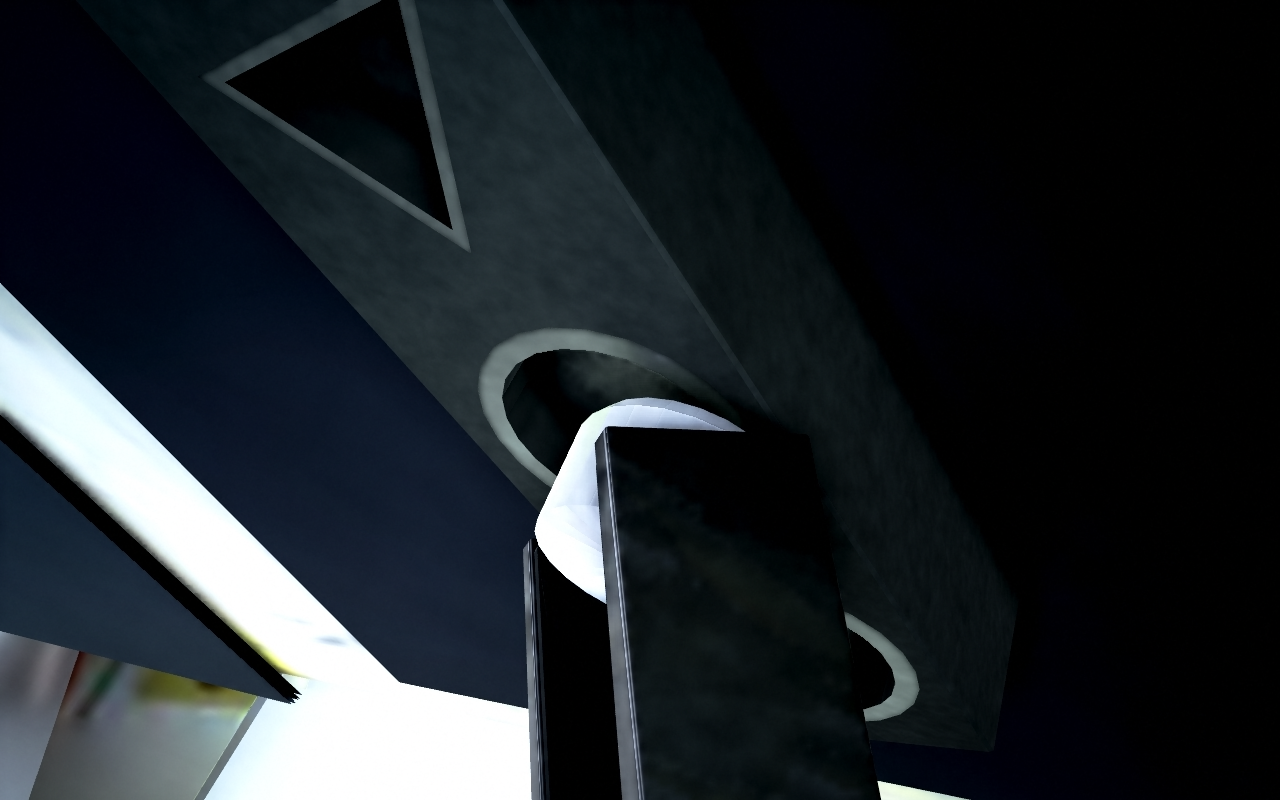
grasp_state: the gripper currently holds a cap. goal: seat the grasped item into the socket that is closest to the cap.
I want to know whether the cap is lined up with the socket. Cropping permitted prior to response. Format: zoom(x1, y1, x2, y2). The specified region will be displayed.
zoom(430, 50, 1180, 800)
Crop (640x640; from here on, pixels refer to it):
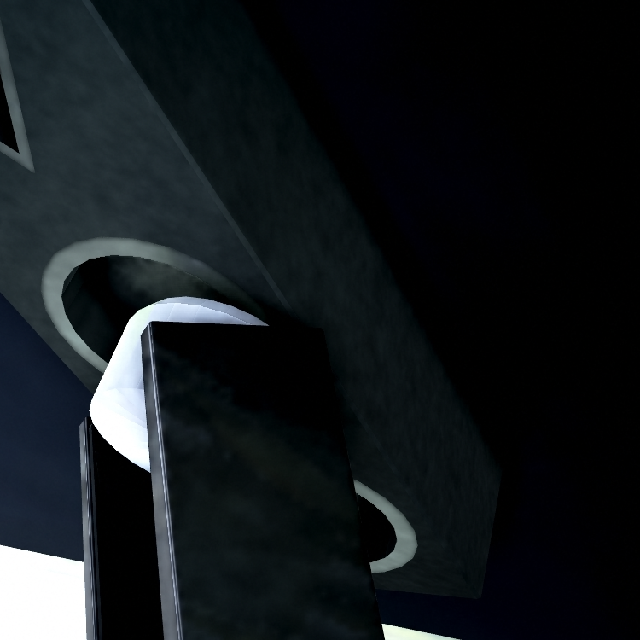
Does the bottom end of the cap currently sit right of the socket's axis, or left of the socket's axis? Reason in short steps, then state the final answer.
Leading end at (221, 353), socket at (160, 332)
Gap along the axis ≈ 2.0 mm
Pushed straight in, it lands at (226, 342)
Its miss has a component of 64.4 px right
Scale that way ≈ 6.57 px/mm
Offset = 64.4 / 6.57 = 9.8 mm
Answer: right
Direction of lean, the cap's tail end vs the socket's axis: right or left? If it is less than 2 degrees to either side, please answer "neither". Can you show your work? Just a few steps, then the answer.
Leading end at (221, 353)
10 mm back along its center line: (197, 408)
If it were straight, that would be at (199, 407)
The difference has a component of 0.5 px left
At about 7.04 px/mm, that's 0.5 / 7.04 = 0.1 mm
Its tail end leans asin(0.1 / 10) = 1° that way, so its leading end points right
Answer: neither
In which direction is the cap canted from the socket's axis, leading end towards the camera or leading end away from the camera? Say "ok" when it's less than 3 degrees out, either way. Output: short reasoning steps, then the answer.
If it were straight, the cap would be seen about 56° from end-on
It's seen about 60° from end-on
Its tail end leans 60 - 56 = 4° away from the camera, so its leading end points towards the camera
Answer: towards
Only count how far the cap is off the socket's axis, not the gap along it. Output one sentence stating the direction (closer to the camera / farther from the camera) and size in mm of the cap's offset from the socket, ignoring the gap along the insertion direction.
The cap is 4.9 mm closer to the camera.
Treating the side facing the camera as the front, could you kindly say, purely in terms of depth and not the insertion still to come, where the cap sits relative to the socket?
In front of it
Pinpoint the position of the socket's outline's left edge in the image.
(62, 287)
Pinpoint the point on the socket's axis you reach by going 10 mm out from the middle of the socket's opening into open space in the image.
(135, 383)
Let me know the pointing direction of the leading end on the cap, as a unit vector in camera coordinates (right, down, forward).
[0.37, -0.76, 0.53]
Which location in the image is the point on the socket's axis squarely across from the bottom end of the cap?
(155, 342)
